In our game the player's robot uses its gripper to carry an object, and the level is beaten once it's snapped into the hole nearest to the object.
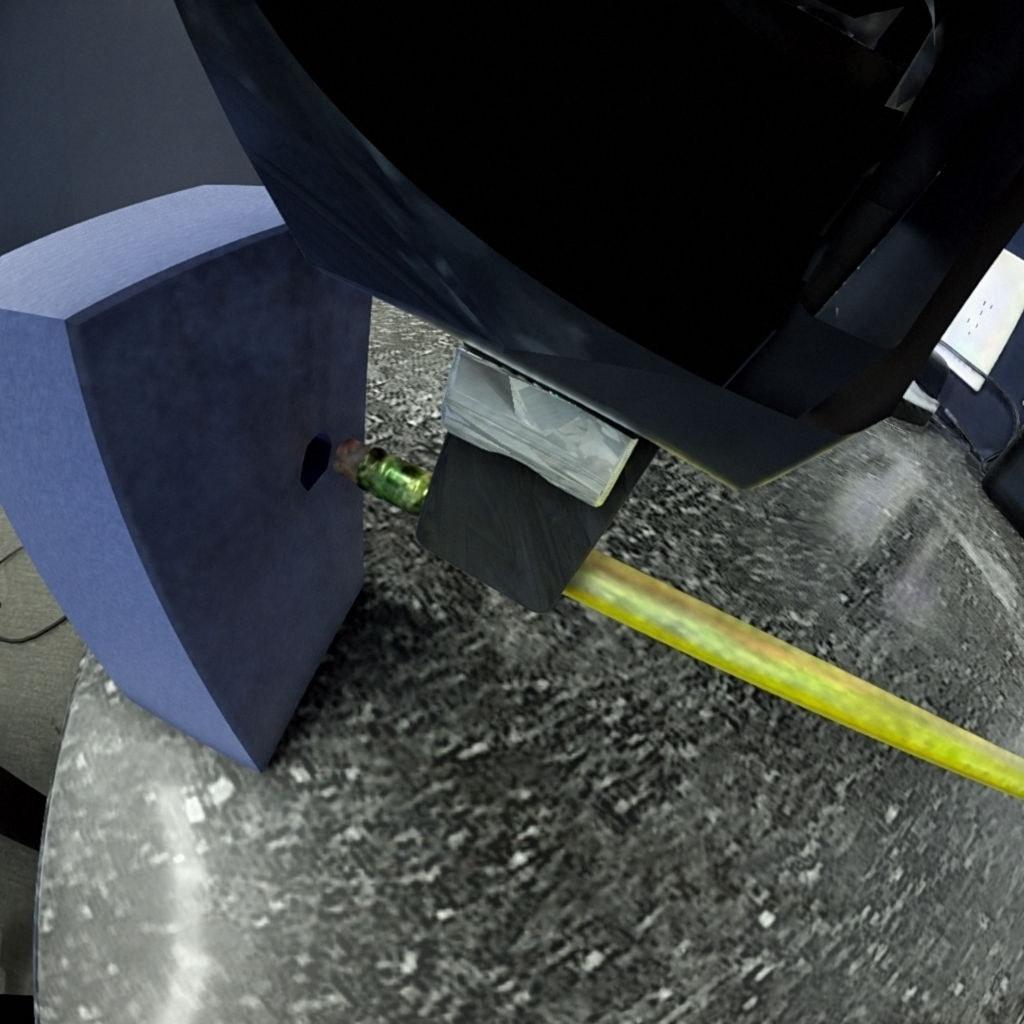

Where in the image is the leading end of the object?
(342, 454)

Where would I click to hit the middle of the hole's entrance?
(316, 461)

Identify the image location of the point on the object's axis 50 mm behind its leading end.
(628, 595)

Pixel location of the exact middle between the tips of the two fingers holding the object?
(500, 545)

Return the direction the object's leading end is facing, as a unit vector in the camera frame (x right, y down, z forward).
[-0.89, -0.43, 0.16]

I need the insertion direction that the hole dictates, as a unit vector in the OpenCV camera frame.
[-0.95, -0.29, 0.04]

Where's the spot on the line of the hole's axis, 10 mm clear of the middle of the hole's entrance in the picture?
(370, 478)

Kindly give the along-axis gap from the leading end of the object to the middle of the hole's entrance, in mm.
4.1 mm

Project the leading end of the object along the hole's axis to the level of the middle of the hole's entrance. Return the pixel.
(321, 447)

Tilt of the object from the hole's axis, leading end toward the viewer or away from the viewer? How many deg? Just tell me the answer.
Away, 7°

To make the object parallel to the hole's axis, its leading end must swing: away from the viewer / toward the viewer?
Toward

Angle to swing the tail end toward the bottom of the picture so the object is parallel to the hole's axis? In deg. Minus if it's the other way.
-9

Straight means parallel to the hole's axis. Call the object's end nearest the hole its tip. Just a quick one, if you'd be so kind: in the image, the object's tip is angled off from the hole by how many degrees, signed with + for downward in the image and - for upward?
-9°

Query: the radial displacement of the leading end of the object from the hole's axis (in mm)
2.4 mm
